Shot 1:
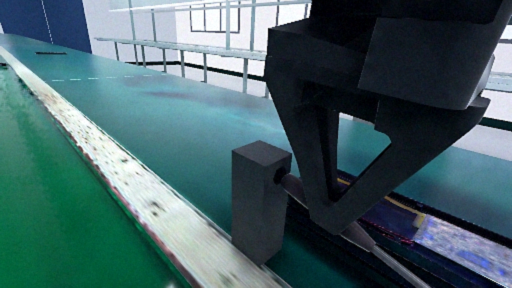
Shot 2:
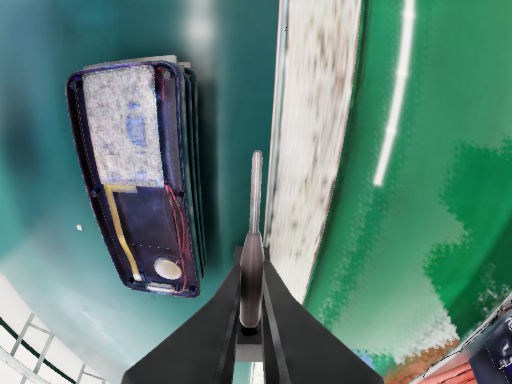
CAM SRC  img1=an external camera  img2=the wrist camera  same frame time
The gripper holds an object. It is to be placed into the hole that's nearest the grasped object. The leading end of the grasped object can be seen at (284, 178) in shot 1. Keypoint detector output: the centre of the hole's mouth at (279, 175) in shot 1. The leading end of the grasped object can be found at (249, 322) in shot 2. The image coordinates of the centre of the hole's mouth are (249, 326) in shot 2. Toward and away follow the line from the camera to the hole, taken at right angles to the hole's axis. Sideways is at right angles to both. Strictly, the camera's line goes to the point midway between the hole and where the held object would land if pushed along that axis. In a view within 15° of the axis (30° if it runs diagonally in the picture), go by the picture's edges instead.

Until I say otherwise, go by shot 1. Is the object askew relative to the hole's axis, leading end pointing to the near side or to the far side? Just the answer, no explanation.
Near side
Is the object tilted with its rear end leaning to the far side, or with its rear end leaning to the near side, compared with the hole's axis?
Far side
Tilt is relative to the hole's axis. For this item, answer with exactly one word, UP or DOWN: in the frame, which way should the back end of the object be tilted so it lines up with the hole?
UP
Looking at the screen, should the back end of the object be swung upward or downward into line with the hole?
upward
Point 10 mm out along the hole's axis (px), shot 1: (294, 182)
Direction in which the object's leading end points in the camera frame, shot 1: [-0.68, -0.51, 0.52]
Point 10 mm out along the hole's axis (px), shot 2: (249, 317)
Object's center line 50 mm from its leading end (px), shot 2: (253, 238)
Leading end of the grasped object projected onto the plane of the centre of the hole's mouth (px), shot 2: (249, 325)
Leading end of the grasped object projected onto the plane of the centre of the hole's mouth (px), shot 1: (279, 176)
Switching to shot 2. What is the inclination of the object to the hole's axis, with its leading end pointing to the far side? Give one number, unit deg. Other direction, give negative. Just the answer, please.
-13
